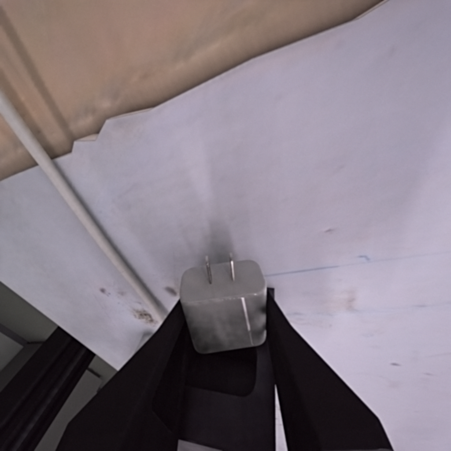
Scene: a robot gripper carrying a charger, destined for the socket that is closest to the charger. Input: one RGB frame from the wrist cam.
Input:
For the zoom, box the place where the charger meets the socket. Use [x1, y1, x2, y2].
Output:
[60, 180, 310, 430]
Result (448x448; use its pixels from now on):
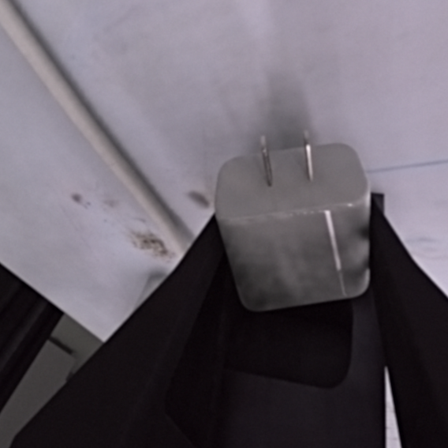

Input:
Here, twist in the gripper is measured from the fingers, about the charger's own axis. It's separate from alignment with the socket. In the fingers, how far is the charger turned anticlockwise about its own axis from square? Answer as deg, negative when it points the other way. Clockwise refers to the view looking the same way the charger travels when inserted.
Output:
+6.0

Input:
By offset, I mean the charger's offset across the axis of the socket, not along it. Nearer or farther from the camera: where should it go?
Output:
nearer

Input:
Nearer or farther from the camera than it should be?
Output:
farther

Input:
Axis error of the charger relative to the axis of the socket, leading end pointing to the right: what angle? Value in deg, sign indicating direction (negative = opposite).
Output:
+0.1

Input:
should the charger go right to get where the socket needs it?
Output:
no

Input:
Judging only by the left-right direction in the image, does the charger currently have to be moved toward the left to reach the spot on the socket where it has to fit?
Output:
Yes

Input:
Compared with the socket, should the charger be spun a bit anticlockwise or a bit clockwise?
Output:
clockwise

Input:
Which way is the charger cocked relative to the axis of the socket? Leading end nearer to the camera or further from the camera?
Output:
nearer
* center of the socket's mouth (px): [278, 323]
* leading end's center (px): [302, 270]
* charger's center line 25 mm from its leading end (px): [296, 226]
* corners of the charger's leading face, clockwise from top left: [242, 248], [354, 231], [372, 296], [240, 316]
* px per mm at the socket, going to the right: 2.9
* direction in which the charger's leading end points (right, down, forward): [0.09, 0.86, 0.50]
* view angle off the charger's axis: 33.3 degrees
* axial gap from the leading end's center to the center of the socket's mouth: 2.9 mm
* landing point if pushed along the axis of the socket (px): [303, 274]
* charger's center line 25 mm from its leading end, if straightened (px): [297, 230]
